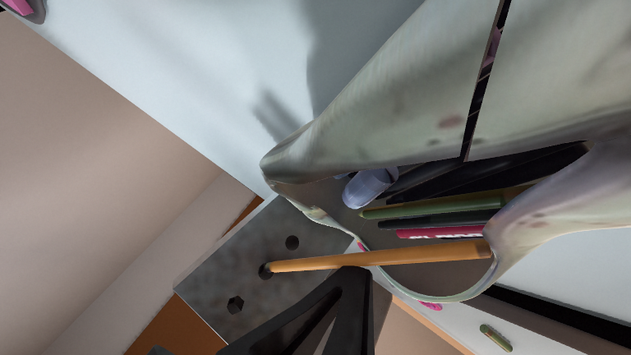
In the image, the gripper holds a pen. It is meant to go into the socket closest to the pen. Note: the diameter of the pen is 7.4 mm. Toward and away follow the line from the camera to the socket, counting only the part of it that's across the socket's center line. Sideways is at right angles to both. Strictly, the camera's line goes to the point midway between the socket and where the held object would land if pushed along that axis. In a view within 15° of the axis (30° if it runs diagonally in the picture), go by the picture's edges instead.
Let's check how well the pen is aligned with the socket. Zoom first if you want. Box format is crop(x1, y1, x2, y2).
crop(200, 230, 300, 330)
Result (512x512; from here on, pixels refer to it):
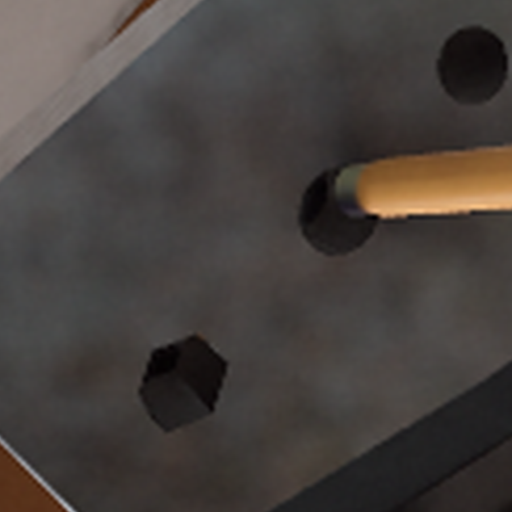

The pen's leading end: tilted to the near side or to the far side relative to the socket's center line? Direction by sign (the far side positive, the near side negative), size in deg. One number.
-19

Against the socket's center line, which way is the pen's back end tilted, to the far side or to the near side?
far side

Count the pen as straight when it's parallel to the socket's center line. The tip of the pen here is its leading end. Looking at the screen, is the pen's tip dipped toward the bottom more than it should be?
Yes

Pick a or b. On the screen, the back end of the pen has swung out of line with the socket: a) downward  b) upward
b

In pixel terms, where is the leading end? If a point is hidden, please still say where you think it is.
[347, 190]

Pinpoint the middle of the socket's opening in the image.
[340, 210]

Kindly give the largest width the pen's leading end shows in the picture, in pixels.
49 px

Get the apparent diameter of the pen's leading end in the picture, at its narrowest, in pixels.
35 px

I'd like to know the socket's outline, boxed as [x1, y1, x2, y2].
[299, 165, 380, 255]

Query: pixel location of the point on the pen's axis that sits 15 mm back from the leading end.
[421, 184]

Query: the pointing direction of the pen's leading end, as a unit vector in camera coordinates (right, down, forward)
[-0.78, 0.27, 0.56]

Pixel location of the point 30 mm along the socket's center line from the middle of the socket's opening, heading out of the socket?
[420, 240]

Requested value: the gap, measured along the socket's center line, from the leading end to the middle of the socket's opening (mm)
1.0 mm

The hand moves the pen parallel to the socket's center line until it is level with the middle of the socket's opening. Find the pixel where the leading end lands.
[344, 189]

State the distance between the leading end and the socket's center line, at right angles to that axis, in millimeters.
2.7 mm
